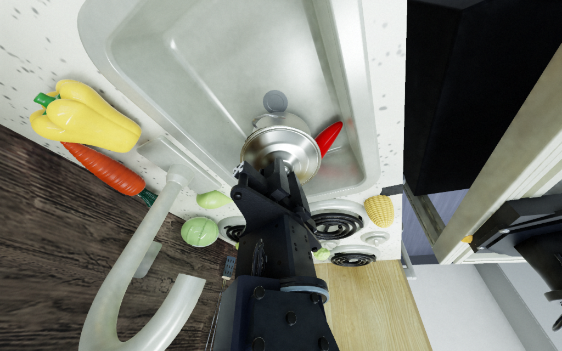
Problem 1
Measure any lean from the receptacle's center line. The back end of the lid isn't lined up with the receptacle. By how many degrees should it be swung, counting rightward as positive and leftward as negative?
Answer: -3.0°
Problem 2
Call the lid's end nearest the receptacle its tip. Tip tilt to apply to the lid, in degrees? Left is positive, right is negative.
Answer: -3.0°
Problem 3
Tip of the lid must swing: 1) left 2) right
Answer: 2
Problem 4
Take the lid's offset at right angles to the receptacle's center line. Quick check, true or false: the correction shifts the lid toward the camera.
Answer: True
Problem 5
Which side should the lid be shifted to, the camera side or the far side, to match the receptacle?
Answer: The camera side, 27.7 mm.
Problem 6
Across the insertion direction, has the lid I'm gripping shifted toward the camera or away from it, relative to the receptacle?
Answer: It has shifted away from the camera.
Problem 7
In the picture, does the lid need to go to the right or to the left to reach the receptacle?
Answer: It needs to go to the left.
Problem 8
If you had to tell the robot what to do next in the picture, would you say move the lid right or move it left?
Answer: I'd say move it left.
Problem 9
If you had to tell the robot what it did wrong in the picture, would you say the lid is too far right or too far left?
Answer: I'd say it's too far right.
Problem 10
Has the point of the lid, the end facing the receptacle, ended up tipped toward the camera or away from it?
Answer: Away from it
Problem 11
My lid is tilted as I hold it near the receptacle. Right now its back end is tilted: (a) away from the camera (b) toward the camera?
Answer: b
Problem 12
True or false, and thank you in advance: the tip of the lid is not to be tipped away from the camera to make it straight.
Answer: True
